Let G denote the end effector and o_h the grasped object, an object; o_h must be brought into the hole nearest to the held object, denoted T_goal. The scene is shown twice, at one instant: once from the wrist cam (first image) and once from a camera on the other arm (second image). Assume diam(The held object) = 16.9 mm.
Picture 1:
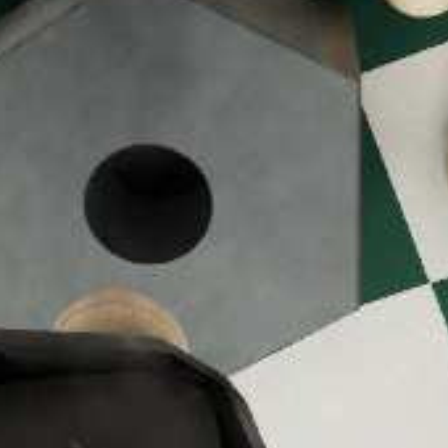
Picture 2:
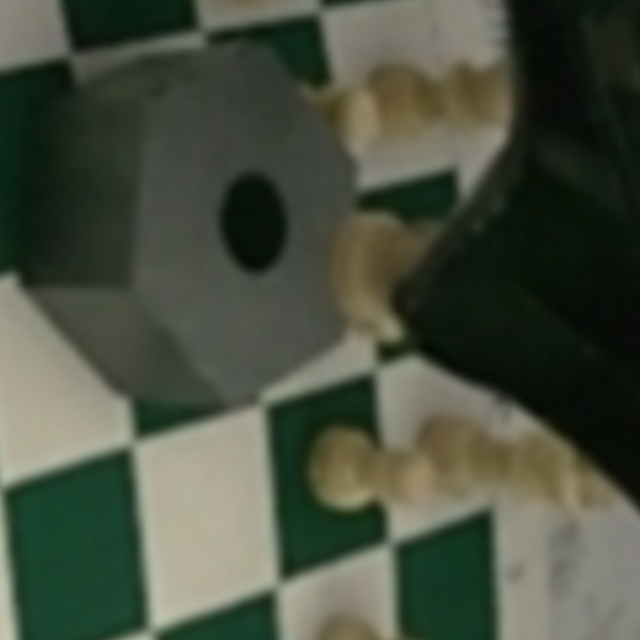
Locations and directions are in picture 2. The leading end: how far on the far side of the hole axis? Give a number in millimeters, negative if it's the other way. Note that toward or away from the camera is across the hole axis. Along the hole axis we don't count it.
-2.7
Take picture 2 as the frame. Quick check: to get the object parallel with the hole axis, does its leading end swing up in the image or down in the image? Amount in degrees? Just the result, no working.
1 deg down
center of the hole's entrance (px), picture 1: (147, 205)
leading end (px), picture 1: (118, 351)
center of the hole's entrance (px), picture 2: (254, 223)
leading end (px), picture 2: (358, 266)
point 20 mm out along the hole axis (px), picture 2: (329, 222)
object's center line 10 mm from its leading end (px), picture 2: (399, 268)
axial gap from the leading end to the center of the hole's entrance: 29.7 mm
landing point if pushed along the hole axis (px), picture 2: (245, 264)
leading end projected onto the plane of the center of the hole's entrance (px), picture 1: (140, 255)
